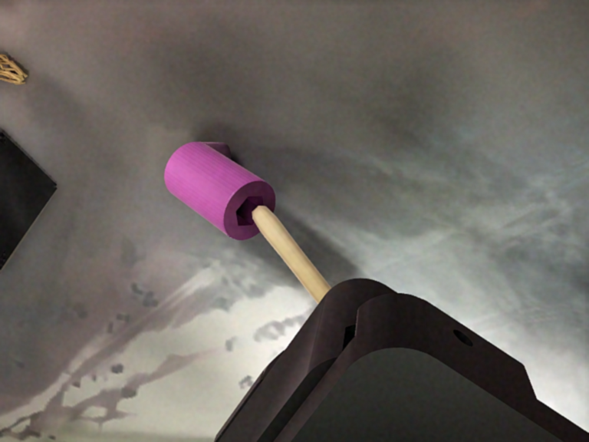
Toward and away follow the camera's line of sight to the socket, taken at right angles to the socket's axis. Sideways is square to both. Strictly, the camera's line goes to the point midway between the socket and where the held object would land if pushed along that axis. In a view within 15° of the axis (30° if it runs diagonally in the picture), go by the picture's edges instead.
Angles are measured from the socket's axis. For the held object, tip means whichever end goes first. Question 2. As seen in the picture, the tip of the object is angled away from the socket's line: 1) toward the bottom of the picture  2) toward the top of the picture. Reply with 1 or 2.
2
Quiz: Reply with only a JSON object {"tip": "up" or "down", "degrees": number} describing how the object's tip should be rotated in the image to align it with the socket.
{"tip": "down", "degrees": 13.0}
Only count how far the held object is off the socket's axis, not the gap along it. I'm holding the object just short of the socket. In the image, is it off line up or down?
up
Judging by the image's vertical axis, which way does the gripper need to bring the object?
Down
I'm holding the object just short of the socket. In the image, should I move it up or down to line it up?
down
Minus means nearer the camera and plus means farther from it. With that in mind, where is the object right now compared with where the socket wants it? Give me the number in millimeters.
+1 mm
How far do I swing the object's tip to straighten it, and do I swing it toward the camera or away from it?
2.1°, toward the camera
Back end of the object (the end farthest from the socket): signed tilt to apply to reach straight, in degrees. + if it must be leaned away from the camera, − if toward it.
2.1°
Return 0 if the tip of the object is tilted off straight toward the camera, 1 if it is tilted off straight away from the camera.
1
